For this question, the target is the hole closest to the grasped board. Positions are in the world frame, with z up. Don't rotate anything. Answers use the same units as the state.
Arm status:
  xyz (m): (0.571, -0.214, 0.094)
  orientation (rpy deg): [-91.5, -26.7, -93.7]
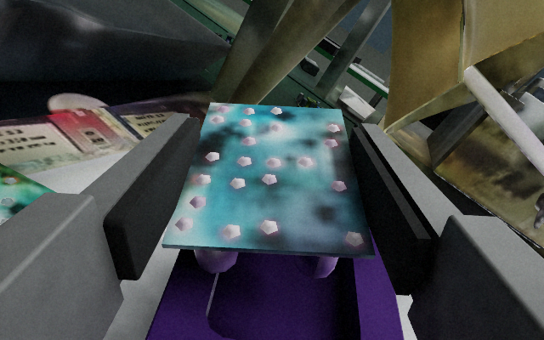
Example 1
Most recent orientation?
[-91.5, -26.7, -93.7]
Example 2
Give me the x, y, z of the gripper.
(0.571, -0.214, 0.094)
